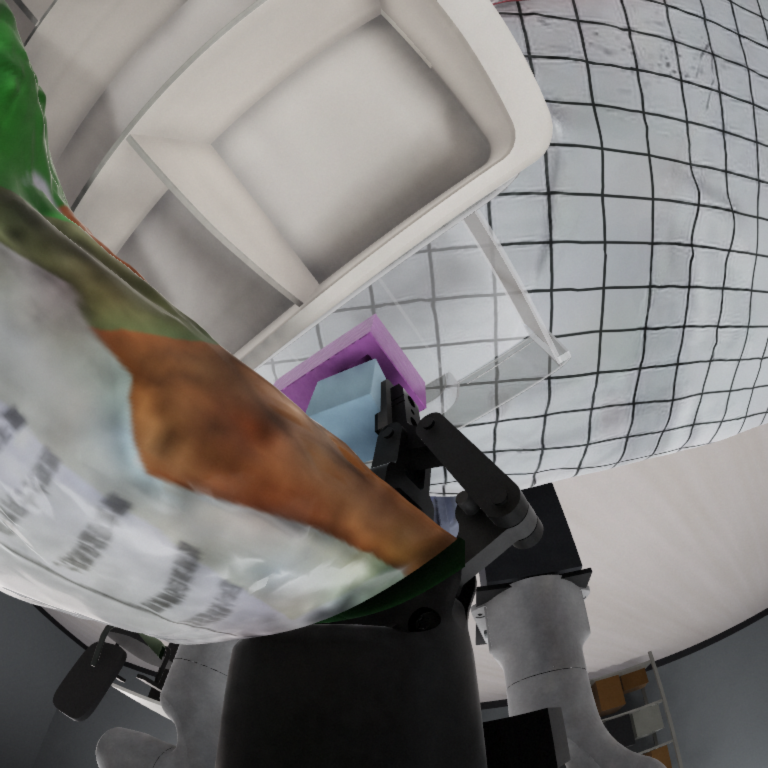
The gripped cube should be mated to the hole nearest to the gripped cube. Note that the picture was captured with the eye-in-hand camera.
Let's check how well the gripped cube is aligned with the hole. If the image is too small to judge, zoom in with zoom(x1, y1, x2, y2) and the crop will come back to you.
zoom(280, 280, 460, 460)
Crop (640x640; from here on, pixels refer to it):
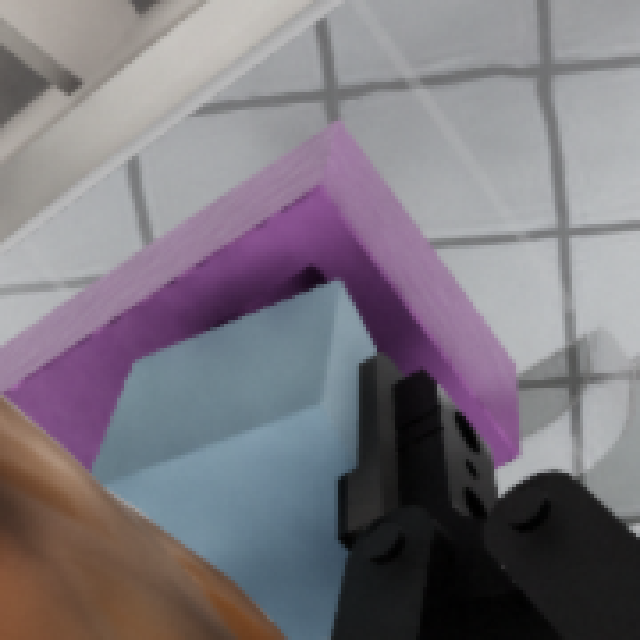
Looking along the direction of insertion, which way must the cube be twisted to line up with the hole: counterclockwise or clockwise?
counterclockwise
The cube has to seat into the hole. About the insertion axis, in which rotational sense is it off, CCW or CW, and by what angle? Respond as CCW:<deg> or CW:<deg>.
CW:10
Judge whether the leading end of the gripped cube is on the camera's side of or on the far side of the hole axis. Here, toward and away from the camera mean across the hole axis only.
camera's side
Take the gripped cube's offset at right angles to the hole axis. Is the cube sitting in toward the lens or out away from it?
in
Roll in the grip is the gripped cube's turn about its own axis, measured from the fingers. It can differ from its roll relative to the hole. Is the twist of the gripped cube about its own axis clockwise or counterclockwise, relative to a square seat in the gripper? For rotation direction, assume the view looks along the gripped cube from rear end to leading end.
clockwise
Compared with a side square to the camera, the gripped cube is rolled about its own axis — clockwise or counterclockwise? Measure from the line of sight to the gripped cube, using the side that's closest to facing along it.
counterclockwise
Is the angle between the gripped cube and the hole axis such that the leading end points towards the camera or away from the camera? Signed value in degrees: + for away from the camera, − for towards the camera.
-1
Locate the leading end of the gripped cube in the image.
(286, 412)
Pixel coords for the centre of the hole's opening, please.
(288, 408)
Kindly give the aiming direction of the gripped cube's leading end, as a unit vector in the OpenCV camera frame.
[0.05, -0.50, 0.87]
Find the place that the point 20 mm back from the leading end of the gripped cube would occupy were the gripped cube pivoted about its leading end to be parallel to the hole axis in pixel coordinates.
(269, 483)
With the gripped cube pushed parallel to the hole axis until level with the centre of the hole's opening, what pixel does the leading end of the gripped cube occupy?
(292, 386)
